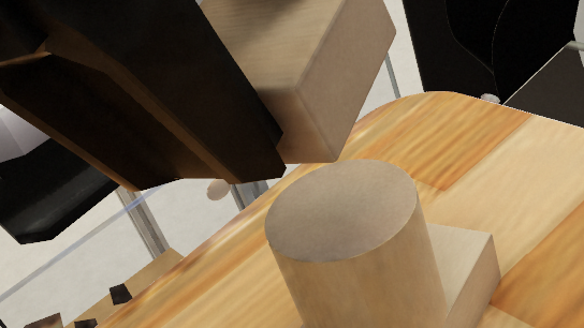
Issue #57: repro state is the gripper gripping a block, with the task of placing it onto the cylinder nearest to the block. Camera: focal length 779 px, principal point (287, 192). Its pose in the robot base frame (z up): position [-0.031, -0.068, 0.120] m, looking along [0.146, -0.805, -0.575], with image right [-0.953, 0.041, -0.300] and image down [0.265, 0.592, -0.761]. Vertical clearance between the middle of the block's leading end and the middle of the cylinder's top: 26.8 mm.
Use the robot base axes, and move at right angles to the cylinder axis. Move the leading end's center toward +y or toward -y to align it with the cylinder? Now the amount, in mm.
-y, 4.2 mm
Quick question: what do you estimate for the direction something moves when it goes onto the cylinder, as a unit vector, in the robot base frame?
[0.00, 0.00, -1.00]
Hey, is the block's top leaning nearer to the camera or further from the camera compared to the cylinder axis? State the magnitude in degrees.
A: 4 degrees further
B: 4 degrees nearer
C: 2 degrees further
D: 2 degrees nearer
B
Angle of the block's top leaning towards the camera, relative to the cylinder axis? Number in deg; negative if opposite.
+4
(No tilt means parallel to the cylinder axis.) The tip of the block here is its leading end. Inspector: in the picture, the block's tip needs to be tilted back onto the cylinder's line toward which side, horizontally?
Left
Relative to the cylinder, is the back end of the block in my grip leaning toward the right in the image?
No
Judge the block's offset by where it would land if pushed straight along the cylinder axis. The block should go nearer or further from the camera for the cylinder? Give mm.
Further, 3.9 mm.
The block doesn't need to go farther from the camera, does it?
Yes, it does.
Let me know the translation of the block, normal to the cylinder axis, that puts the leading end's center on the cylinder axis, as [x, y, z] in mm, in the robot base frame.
[-1.8, -4.2, 0.0]
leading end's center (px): (287, 101)
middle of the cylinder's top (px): (338, 206)
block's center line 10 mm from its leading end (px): (259, 53)
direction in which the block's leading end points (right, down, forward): [0.42, 0.66, 0.62]
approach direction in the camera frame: [0.30, 0.76, 0.57]
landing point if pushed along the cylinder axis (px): (331, 223)
